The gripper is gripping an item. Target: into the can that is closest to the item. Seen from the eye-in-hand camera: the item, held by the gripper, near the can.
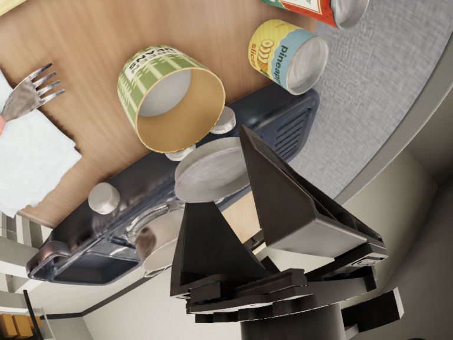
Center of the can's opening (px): x=183, y=114
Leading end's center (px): x=216, y=166
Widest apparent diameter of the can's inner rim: 97 px
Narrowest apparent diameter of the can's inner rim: 70 px
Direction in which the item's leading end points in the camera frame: [-0.36, -0.81, 0.46]
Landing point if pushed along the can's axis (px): x=197, y=142

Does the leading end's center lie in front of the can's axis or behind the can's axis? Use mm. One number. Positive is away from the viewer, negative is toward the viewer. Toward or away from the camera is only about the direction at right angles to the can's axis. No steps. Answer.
31.5

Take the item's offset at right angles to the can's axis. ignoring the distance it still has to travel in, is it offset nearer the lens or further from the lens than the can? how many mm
further from the lens, 31.5 mm

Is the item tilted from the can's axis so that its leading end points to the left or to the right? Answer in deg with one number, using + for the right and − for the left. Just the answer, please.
14

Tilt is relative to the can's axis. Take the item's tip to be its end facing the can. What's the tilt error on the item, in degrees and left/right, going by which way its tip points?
14° right
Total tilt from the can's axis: 14 degrees
